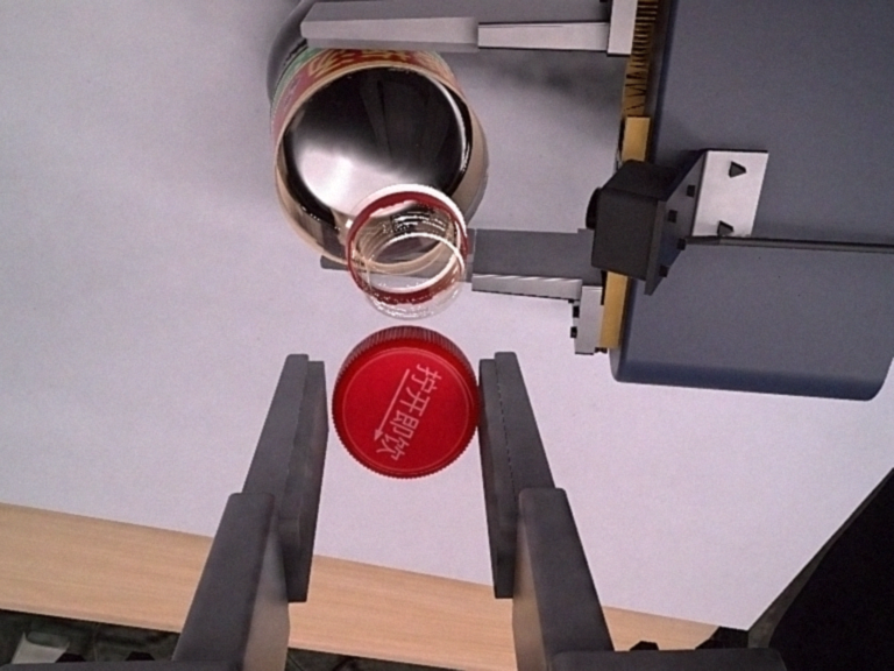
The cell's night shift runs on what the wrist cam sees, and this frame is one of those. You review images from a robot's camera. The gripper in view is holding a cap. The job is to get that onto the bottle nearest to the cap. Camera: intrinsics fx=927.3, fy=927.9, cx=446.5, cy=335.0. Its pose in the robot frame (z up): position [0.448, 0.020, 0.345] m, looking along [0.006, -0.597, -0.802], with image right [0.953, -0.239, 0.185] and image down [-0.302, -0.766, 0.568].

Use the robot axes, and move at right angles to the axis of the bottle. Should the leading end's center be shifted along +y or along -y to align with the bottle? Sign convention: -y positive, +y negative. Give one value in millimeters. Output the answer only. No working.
-4.1
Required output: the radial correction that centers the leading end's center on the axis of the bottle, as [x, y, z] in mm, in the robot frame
[8.9, 4.1, 0.0]
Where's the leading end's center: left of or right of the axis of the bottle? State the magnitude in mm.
left, 8.6 mm
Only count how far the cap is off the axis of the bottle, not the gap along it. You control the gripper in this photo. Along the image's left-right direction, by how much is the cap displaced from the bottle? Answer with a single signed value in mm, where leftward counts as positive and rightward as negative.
+8.6 mm
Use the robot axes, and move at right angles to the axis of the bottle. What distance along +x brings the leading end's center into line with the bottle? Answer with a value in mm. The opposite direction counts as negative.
+8.9
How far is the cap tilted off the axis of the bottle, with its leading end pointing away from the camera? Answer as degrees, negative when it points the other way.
+24.5
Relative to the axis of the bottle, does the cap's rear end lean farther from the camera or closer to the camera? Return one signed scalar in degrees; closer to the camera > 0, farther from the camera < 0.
+24.5
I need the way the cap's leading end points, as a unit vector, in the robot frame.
[0.04, -0.42, -0.91]
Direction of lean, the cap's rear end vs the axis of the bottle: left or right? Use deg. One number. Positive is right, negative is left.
-3.7
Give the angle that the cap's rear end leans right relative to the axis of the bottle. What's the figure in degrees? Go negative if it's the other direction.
-3.7
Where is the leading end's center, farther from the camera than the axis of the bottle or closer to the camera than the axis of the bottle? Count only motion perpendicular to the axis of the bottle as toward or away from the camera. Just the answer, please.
farther
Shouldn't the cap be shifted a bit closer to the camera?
Yes
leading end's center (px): (406, 394)
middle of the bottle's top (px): (415, 277)
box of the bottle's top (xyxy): [362, 231, 466, 321]
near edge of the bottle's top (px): (403, 232)
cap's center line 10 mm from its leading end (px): (406, 408)
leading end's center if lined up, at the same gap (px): (442, 366)
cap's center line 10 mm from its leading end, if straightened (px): (414, 425)
